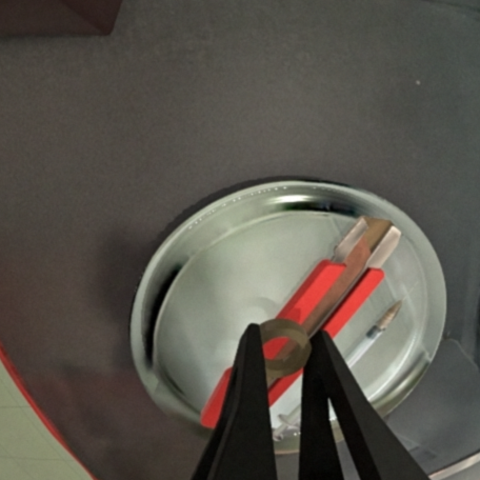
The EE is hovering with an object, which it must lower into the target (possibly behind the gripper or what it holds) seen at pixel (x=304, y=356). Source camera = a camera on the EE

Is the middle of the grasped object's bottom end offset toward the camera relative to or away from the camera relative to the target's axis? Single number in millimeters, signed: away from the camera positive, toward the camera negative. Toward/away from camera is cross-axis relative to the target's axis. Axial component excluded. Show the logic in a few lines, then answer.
Leading end at (277, 343), target at (304, 356)
Gap along the axis ≈ 12.0 mm
Pushed straight in, it lands at (272, 326)
Its miss has a component of 39.4 px toward the camera
Scale that way ≈ 1.75 px/mm
Offset = 39.4 / 1.75 = 22.5 mm
So: -22.5
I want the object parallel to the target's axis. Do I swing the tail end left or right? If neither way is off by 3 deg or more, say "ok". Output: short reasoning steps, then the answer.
Leading end at (277, 343)
10 mm back along its center line: (281, 359)
If it were straight, that would be at (282, 359)
The difference has a component of 0.5 px left
At about 2.74 px/mm, that's 0.5 / 2.74 = 0.2 mm
Its tail end leans asin(0.2 / 10) = 1° that way, so its leading end points right
So: ok
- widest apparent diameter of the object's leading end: 61 px
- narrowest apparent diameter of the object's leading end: 48 px
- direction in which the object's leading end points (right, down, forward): [-0.18, -0.38, 0.91]
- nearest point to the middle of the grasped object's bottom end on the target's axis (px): (311, 374)
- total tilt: 1 deg
